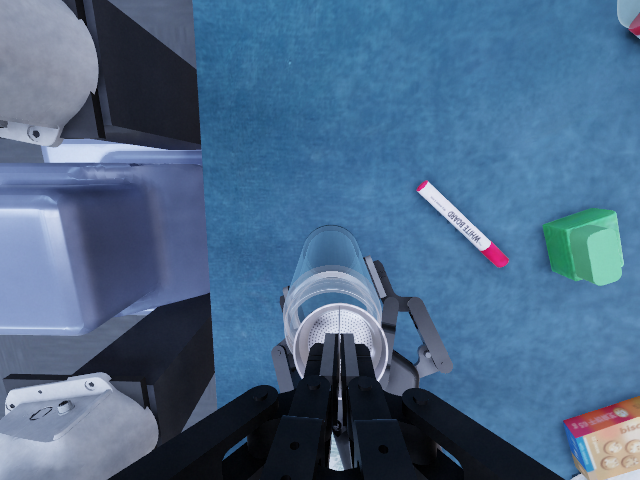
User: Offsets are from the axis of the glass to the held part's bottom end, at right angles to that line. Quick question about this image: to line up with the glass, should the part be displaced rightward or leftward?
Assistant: It should be displaced leftward.

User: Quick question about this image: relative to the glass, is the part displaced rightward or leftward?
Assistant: It's displaced rightward.

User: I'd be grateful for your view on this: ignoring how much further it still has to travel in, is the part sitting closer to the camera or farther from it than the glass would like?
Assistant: closer

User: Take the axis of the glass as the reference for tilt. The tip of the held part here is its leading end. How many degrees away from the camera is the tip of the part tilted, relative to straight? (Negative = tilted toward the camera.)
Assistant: 16°
